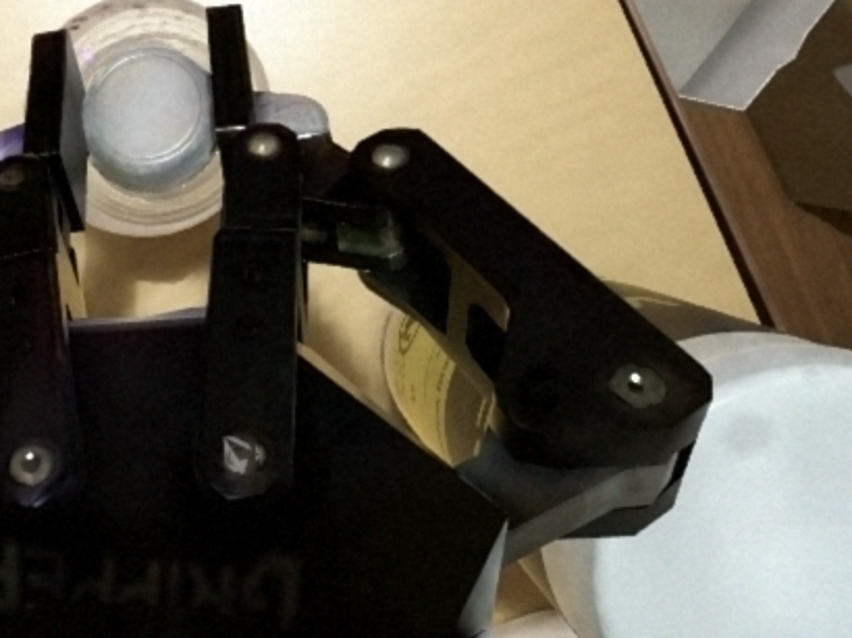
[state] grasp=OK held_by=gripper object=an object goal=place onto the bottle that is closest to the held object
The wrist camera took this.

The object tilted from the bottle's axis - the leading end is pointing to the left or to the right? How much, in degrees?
5.5° right
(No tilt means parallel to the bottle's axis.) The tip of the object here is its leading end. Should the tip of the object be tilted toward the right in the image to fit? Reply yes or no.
no
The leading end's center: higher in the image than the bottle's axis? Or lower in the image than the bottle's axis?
lower
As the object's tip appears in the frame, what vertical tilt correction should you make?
Tip tilted up
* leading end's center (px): (152, 123)
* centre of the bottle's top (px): (133, 107)
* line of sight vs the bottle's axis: 3.2°
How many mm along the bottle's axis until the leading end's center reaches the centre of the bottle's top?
Can't tell exactly from nearly end-on: probably 0 to 13 mm. A look from the side would help.
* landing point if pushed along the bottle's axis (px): (153, 123)
